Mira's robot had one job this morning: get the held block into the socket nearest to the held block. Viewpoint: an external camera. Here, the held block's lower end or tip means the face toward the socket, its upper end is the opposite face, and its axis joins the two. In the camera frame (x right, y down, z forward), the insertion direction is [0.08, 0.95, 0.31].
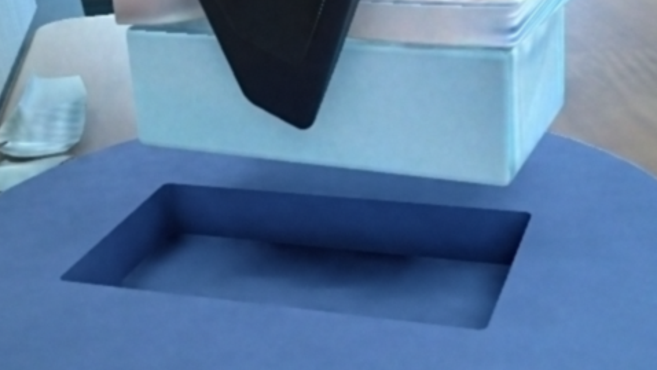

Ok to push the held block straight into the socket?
No. Turn the held block 5 deg counterclockwise, as seen from its upper end. Shift the held block 10.3 mm left and 16.8 mm closer to the camera. Then slide it straight in.
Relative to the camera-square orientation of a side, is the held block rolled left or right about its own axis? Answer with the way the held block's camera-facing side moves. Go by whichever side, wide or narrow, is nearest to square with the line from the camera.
left
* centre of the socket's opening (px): (300, 245)
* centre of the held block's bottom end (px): (352, 127)
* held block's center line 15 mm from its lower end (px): (347, 46)
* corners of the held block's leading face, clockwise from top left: (136, 146), (233, 80), (565, 108), (510, 189)
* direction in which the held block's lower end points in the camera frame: [0.07, 0.95, 0.32]
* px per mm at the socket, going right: 5.9
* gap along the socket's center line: 14.1 mm
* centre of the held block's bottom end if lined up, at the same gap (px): (294, 168)
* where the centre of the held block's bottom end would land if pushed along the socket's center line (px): (356, 199)
